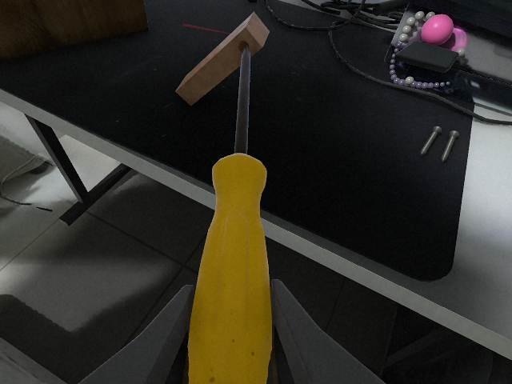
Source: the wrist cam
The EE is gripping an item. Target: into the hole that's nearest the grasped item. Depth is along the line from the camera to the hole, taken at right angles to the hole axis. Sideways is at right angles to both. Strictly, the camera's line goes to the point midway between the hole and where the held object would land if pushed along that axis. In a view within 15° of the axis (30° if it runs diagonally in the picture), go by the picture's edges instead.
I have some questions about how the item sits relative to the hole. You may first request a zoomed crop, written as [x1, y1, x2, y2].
[210, 0, 310, 100]
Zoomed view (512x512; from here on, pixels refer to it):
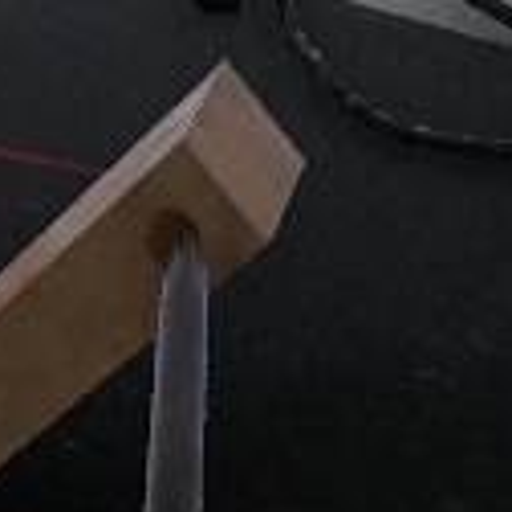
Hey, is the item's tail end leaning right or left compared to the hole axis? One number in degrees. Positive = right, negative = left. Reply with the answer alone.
11
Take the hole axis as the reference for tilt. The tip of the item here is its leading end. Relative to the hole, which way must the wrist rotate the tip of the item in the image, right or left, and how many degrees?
Right, 11 degrees
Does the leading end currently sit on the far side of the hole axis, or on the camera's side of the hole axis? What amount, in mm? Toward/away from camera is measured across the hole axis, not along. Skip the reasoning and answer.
2.8 mm to the camera's side
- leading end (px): (187, 237)
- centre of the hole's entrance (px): (172, 239)
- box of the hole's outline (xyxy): [142, 208, 202, 269]
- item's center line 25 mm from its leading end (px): (181, 341)
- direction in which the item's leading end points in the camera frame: [0.01, -0.79, 0.61]
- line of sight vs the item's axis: 28°
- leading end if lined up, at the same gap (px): (168, 247)
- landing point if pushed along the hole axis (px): (191, 229)
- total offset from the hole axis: 3.2 mm
